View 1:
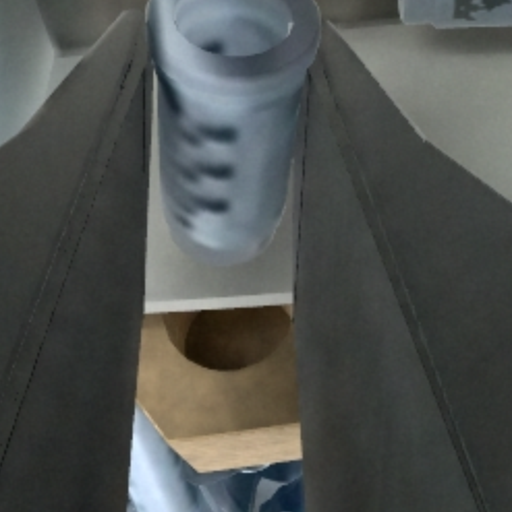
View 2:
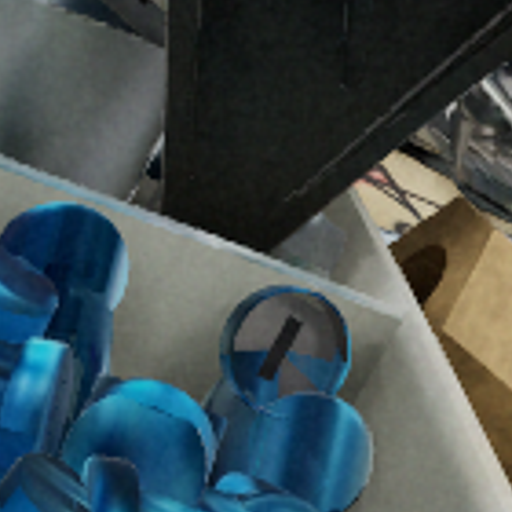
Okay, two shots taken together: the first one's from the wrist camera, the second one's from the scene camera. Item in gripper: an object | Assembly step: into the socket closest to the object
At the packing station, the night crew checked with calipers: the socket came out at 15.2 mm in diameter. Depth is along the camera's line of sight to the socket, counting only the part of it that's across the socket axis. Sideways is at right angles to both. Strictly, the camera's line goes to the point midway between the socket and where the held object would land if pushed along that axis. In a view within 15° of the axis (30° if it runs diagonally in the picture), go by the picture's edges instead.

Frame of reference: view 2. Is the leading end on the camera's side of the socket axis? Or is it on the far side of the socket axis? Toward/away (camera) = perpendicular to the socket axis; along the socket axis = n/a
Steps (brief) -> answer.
View 2: leading end at (327, 266), socket at (410, 285)
View 1: leading end at (221, 222), socket at (227, 306)
Let g be the gap along the axis, d the offset away from view 2's camera, and s the offset downward in view 2
s ≈ 5.6 mm
In view 2 it looks 11.0 mm out along the axis: 0.91 g + 0.42 d - 0.01 s = 11.0
In view 1 it looks 2.3 mm across the axis (right is positive): 1.0 d + 0.08 s = 2.3
Solving: g = 11.3 mm, d = 1.9 mm
Answer: Far side

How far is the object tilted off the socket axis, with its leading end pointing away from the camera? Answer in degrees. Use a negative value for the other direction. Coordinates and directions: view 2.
-10

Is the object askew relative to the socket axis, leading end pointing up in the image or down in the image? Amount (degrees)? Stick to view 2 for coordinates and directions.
10° up

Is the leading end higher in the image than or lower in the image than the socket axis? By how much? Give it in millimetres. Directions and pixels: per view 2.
5.6 mm lower
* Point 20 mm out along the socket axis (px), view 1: (205, 244)
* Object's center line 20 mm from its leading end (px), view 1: (228, 95)
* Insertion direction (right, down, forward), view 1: [0.03, 0.53, 0.85]
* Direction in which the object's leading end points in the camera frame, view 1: [-0.10, 0.70, 0.71]
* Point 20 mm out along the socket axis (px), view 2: (311, 203)
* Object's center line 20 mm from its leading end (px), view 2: (206, 200)
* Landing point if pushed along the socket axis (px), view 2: (382, 311)
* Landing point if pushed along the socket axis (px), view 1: (232, 259)
